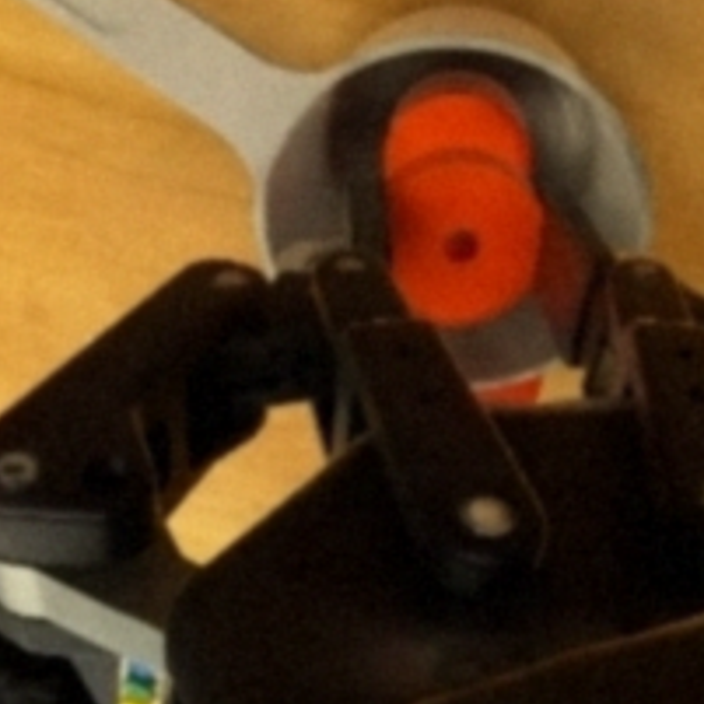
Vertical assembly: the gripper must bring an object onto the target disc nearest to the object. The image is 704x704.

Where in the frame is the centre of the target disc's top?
(457, 163)
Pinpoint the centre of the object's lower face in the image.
(453, 227)
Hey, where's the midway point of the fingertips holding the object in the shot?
(454, 221)
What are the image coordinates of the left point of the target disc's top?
(382, 157)
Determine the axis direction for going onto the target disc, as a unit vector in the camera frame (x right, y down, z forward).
[0.20, -0.38, 0.90]
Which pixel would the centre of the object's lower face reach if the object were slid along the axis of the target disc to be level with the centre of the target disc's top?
(458, 163)
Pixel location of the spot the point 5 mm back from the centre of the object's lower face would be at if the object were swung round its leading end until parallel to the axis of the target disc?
(452, 238)
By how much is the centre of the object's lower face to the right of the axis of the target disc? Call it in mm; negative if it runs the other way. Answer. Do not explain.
0.4
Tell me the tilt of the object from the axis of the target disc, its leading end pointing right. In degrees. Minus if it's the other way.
-10
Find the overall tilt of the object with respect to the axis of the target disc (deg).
10°
